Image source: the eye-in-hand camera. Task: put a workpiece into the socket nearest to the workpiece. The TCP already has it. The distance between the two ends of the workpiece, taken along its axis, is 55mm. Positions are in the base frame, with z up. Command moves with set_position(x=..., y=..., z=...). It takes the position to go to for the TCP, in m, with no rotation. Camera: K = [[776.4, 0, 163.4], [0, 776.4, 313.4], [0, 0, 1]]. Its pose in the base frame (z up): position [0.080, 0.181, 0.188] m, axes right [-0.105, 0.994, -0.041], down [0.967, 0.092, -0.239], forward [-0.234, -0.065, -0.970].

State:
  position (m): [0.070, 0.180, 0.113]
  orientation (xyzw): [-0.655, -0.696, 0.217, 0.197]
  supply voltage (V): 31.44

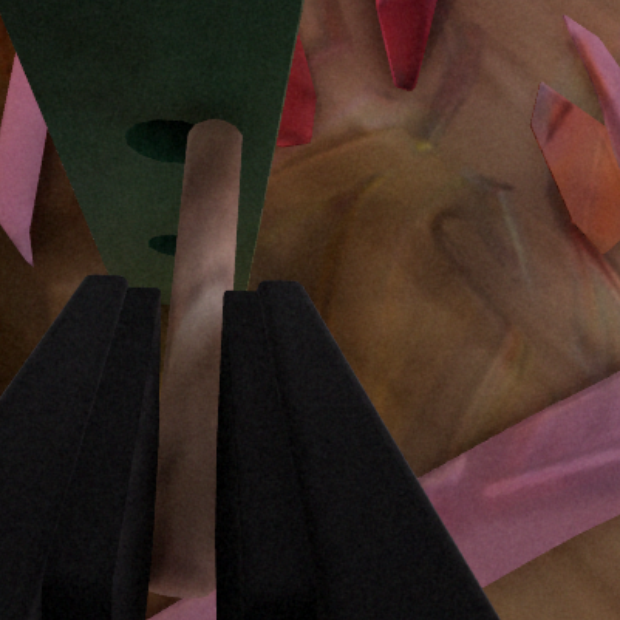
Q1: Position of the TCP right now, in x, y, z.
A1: [0.070, 0.180, 0.113]
